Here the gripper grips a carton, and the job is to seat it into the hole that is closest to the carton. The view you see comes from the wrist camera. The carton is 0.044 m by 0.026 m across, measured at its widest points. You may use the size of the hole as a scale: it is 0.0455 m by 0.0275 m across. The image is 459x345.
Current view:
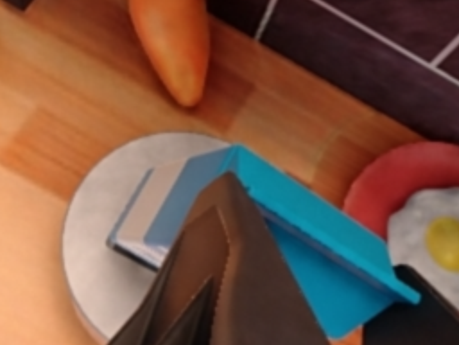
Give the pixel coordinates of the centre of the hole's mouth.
[184, 241]
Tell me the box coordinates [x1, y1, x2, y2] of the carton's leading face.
[106, 166, 258, 304]
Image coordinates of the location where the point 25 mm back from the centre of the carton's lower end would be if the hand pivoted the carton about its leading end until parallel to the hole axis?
[197, 217]
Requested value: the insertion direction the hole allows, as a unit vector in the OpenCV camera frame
[-0.21, 0.30, 0.93]
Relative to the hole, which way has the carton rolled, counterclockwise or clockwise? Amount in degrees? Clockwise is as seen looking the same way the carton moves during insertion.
1° counterclockwise
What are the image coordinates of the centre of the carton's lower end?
[186, 236]
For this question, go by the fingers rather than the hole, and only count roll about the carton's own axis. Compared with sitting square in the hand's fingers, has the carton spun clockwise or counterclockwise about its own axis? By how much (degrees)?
5° clockwise
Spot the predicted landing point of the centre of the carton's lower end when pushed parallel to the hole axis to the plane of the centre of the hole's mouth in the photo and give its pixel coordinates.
[183, 242]
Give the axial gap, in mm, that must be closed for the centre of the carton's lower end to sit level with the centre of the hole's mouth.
Hard to tell when looking along the axis: roughly 4 to 27 mm. A look from the side would settle it.
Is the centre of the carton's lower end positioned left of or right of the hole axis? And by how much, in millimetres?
0 mm
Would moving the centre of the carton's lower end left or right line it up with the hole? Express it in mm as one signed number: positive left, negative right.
0
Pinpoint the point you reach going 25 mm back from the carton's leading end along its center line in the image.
[213, 238]
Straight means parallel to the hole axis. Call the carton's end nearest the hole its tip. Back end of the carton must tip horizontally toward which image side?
Left
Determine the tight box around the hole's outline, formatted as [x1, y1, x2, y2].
[103, 175, 261, 310]
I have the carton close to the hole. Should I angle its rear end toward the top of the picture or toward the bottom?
Top
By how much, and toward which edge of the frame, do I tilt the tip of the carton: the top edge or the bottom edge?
13° toward the bottom edge
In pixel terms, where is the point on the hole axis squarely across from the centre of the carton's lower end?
[187, 235]
